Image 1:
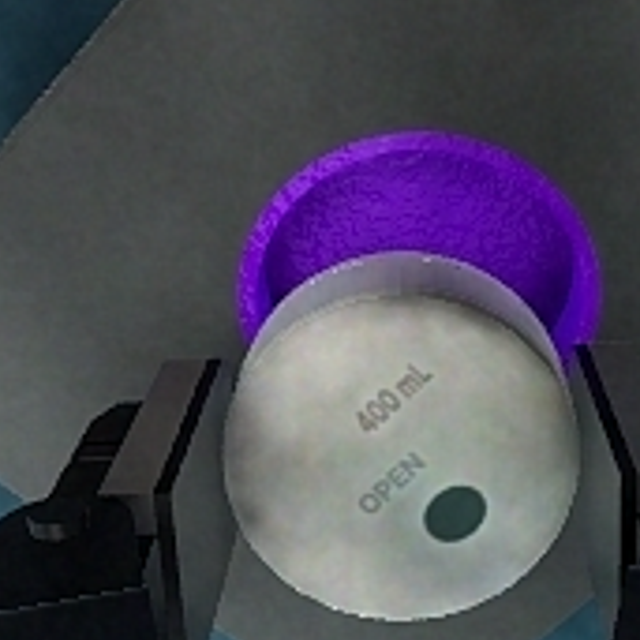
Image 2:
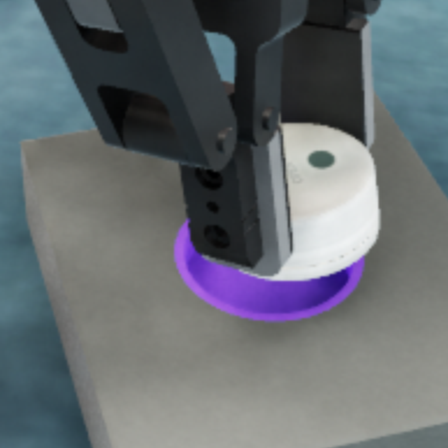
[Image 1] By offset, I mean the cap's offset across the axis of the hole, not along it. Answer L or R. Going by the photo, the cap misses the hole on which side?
L
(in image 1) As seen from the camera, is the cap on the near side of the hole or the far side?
far
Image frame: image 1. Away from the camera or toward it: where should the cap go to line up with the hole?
Toward it
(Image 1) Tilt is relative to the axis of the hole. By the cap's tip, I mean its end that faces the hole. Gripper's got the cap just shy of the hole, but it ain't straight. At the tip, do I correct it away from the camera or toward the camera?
Toward
